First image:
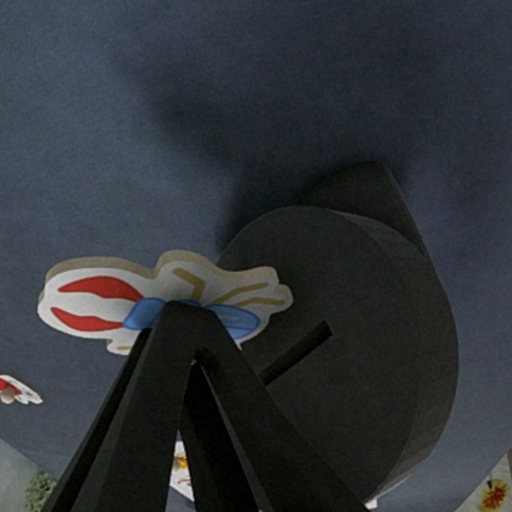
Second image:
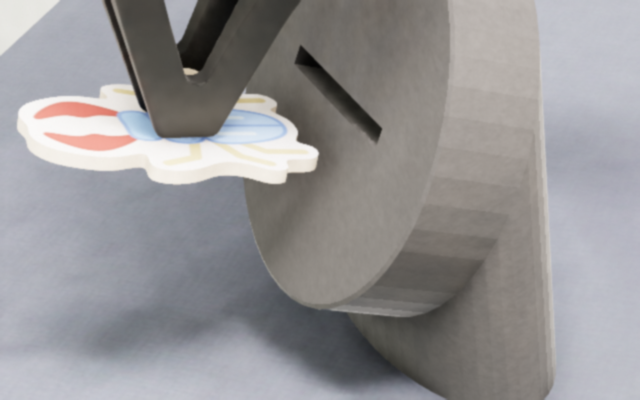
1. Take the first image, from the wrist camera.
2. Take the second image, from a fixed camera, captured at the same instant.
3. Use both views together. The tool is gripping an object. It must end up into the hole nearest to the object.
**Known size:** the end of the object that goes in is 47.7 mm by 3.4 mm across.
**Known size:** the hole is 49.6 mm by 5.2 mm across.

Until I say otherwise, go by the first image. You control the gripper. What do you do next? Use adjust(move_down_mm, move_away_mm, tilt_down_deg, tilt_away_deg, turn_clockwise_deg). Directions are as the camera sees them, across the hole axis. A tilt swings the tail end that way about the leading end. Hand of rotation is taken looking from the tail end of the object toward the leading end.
adjust(13.8, -0.8, 8, -3, -1)
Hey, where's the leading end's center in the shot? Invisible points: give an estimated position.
(261, 326)
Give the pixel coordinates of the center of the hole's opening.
(276, 369)
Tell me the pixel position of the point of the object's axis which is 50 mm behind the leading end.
(104, 302)
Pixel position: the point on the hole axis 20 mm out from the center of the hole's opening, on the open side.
(224, 375)
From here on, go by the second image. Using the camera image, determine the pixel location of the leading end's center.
(294, 131)
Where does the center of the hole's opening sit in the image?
(336, 94)
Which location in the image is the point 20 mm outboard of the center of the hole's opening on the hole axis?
(260, 82)
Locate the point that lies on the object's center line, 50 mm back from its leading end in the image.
(93, 132)
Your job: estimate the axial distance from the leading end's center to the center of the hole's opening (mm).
5 mm
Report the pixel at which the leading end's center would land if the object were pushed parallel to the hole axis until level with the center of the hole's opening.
(311, 134)
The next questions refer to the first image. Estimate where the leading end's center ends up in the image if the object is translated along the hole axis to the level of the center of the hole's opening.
(272, 325)
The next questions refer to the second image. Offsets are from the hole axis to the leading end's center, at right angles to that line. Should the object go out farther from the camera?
No
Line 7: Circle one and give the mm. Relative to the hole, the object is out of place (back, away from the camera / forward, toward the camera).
Back, away from the camera, 9 mm
